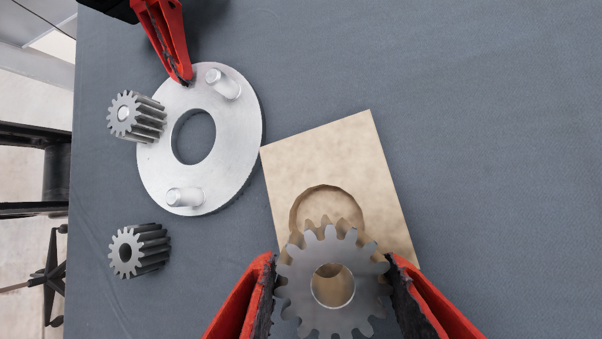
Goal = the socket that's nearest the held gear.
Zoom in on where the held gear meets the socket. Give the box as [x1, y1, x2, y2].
[180, 89, 430, 339]
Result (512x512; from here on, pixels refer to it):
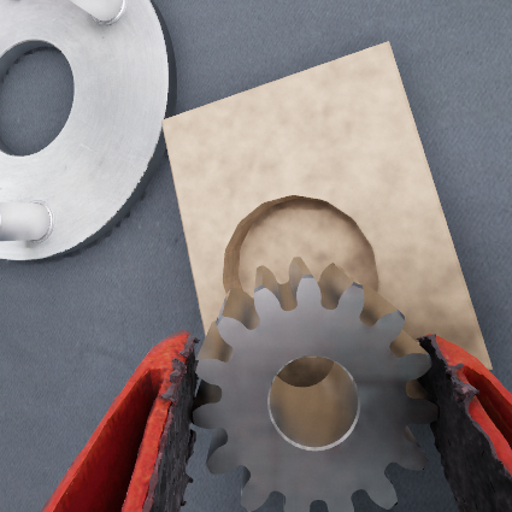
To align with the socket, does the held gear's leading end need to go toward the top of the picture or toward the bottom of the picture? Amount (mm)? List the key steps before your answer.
Leading end at (301, 352), socket at (296, 274)
Gap along the axis ≈ 20.2 mm
Pushed straight in, it lands at (317, 330)
Its miss has a component of 54.7 px toward the bottom of the picture
Scale that way ≈ 3.78 px/mm
Offset = 54.7 / 3.78 = 14.5 mm
Answer: 14.5 mm up
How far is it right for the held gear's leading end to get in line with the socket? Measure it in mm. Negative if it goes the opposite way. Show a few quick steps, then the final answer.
Leading end at (301, 352), socket at (296, 274)
Gap along the axis ≈ 20.2 mm
Pushed straight in, it lands at (317, 330)
Its miss has a component of 20.2 px right
Scale that way ≈ 3.64 px/mm
Offset = 20.2 / 3.64 = 5.5 mm
Answer: -5.5
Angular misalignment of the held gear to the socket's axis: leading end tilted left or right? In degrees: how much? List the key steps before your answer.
Leading end at (301, 352)
20 mm back along its center line: (310, 389)
If it were straight, that would be at (278, 383)
The difference has a component of 31.1 px right
At about 5.42 px/mm, that's 31.1 / 5.42 = 5.7 mm
Its back end leans asin(5.7 / 20) = 17° that way, so its leading end points left
Answer: 17 deg left
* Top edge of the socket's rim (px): (295, 195)
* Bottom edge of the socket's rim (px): (297, 357)
